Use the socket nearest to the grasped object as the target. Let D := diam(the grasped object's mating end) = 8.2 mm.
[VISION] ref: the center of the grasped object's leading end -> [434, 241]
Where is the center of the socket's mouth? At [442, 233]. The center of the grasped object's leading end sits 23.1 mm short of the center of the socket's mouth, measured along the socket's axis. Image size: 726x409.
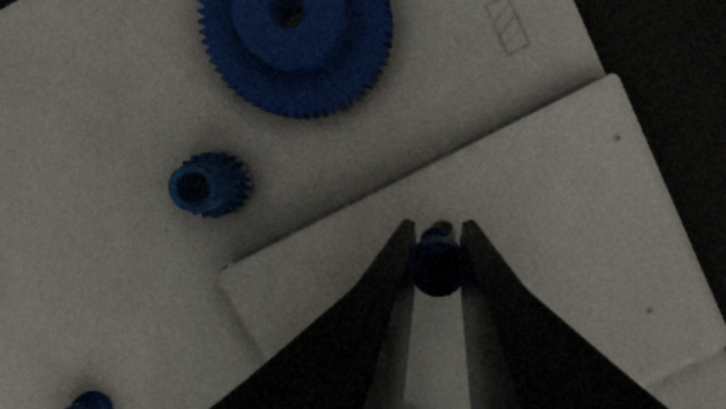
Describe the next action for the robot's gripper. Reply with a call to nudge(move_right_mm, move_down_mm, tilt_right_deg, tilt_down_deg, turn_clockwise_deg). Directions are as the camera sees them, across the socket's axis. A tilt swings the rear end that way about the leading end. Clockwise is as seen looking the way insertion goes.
nudge(3.5, 2.3, 0, 0, 0)

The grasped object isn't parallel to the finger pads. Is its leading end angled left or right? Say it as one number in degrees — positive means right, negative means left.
-2
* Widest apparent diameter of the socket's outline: 27 px
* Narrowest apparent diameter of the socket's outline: 26 px
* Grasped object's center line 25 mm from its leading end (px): [437, 264]
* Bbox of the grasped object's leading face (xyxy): [420, 227, 448, 254]
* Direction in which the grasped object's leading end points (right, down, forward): [-0.02, -0.13, 0.99]
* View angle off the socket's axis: 11°
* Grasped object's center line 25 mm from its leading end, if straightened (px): [438, 263]
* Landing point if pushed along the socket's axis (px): [431, 226]
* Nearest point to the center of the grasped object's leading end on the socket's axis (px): [446, 249]
